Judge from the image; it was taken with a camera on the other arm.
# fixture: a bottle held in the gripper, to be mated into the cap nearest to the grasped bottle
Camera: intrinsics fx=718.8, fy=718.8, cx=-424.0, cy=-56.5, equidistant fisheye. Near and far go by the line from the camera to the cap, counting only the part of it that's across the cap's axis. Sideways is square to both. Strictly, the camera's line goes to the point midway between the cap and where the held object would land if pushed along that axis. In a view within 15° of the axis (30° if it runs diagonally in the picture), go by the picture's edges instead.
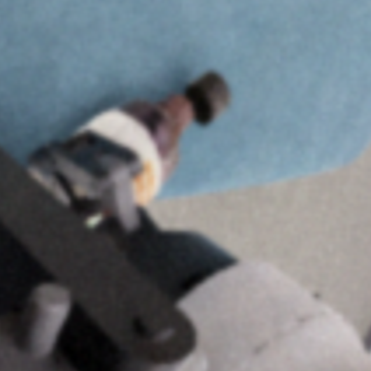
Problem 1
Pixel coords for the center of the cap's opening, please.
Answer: (198, 105)
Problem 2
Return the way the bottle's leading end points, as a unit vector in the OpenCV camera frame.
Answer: [0.91, -0.41, 0.06]
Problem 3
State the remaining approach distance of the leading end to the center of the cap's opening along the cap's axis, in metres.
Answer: Unclear from this far: probably 0.0000 to 0.0500 m. A closer look would settle it.
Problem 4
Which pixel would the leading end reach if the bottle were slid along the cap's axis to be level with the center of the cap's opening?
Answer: (192, 99)
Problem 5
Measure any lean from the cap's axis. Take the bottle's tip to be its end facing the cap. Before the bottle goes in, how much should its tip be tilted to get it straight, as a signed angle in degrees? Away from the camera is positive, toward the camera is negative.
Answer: -8°
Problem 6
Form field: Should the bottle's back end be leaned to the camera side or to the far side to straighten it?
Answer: The back end should be leaned 8° to the far side.
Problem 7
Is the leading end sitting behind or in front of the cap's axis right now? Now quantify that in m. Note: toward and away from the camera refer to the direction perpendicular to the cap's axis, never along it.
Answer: Hard to tell from this view: probably between 0.0040 m in front and 0.0140 m behind. A closer look or another angle would help.
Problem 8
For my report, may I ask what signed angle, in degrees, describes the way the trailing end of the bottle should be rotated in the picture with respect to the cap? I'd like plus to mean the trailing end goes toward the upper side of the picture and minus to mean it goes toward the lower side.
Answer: +5°
